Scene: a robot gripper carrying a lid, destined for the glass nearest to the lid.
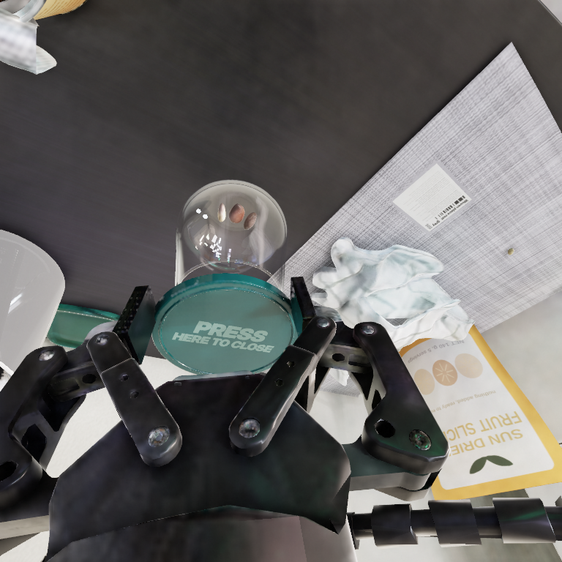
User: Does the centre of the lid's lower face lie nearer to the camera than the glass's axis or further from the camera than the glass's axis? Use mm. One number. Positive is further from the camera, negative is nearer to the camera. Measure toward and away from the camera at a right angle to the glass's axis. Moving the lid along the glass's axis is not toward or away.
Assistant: -0.4
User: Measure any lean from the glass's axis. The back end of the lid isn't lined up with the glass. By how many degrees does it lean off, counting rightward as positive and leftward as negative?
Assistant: +1.5°
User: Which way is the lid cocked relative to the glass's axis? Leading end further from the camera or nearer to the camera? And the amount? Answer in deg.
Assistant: 6.3 deg further
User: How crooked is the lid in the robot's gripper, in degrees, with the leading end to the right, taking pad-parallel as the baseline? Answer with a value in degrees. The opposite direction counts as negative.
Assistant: 0.1
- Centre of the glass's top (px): (230,299)
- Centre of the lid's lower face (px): (227,328)
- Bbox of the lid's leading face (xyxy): [151, 272, 297, 370]
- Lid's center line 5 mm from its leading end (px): (227,335)
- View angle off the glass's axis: 49.3 deg
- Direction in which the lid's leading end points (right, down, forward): [-0.11, -0.64, 0.76]
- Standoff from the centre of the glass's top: 23.9 mm
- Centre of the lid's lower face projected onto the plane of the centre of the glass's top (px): (229,299)
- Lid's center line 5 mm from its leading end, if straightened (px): (227,335)
